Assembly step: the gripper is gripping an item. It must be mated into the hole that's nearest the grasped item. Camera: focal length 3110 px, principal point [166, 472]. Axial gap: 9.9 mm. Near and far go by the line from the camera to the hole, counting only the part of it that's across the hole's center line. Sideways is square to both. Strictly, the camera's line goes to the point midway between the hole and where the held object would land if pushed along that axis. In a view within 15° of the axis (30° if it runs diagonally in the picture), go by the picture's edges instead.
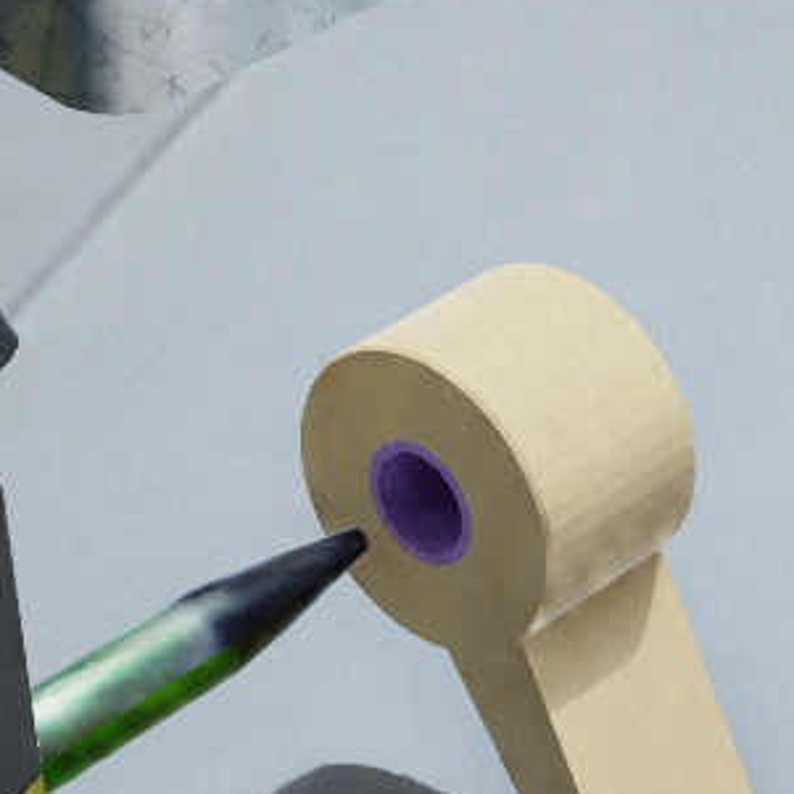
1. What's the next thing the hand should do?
Tilt the item's tail end 6° closer to the camera, pivoting on its leading end. Move the item 2.6 mm farther from the camera. Then slide it straight in.
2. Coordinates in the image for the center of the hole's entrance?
[419, 503]
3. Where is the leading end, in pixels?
[366, 535]
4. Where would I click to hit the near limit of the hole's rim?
[449, 485]
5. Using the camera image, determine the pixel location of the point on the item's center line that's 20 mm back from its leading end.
[219, 628]
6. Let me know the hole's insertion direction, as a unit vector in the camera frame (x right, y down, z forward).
[0.72, -0.41, 0.56]
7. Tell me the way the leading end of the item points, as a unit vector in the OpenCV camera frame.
[0.76, -0.45, 0.48]
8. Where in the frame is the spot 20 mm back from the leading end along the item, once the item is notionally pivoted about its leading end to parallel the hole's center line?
[226, 620]
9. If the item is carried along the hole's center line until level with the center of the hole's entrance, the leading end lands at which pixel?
[432, 494]
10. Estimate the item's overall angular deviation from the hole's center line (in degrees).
6
